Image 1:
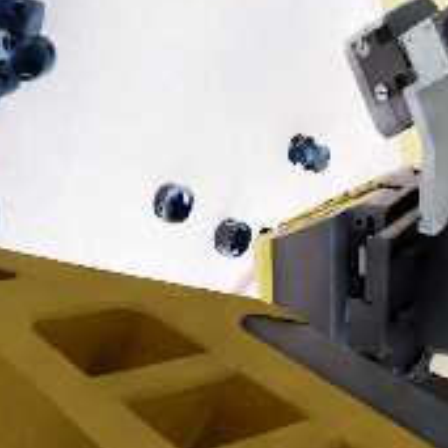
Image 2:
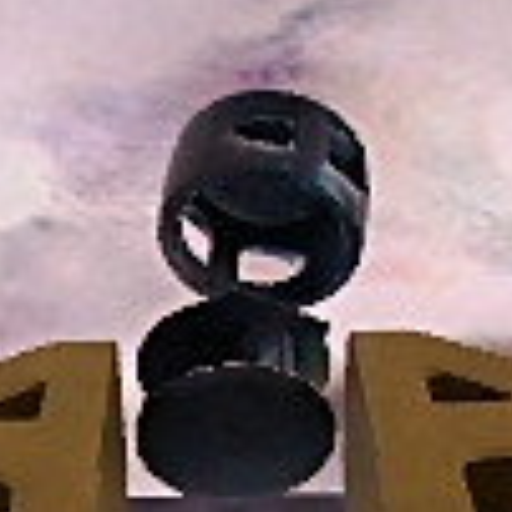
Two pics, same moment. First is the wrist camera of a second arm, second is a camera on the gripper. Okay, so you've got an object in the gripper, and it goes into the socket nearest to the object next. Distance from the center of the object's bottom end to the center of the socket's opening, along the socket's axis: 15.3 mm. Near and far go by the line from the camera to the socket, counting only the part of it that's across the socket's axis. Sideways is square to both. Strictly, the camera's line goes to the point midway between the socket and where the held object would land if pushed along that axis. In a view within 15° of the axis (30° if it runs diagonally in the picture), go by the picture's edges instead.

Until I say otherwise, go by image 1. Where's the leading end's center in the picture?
(262, 242)

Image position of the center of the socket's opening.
(240, 241)

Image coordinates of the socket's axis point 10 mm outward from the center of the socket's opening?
(254, 246)

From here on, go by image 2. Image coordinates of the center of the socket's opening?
(259, 245)

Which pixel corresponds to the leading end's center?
(233, 361)

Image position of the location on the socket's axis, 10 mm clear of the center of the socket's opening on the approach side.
(246, 338)

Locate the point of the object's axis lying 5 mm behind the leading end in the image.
(235, 416)

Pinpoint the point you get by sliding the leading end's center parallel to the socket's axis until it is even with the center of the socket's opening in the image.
(254, 214)

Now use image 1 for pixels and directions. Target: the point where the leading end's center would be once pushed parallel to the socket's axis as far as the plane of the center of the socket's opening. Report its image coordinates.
(239, 234)

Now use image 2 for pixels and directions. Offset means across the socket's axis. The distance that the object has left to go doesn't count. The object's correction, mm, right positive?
0.7 mm

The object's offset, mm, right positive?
-0.7 mm

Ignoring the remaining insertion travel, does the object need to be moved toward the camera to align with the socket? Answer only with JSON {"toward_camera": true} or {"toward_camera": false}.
{"toward_camera": false}

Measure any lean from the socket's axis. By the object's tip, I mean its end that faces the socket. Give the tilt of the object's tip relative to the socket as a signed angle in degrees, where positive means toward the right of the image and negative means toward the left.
-7.5°

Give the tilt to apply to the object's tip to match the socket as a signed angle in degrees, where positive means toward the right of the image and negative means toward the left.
+7.5°

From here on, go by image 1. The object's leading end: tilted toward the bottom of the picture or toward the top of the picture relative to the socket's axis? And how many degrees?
down, 4.1°
